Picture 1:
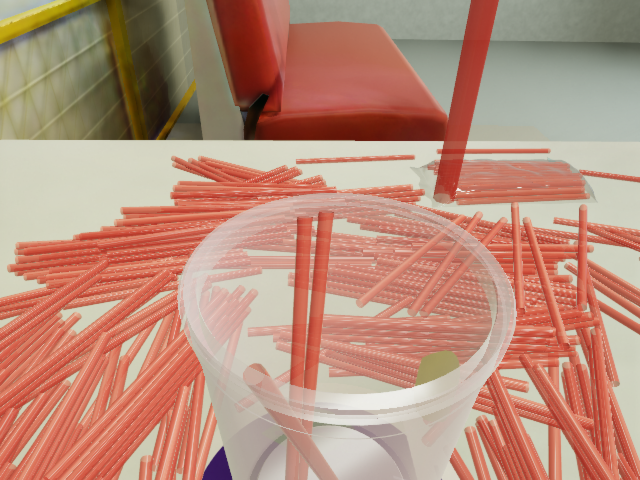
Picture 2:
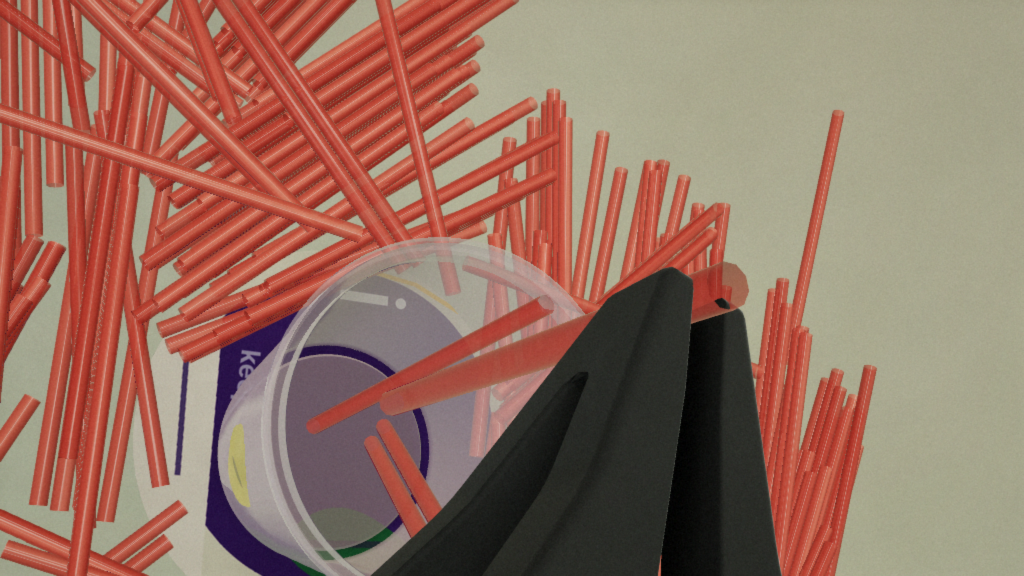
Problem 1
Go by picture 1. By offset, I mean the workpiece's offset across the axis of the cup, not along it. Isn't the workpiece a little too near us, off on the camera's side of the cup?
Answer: No

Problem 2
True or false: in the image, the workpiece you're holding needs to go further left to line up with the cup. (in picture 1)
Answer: True
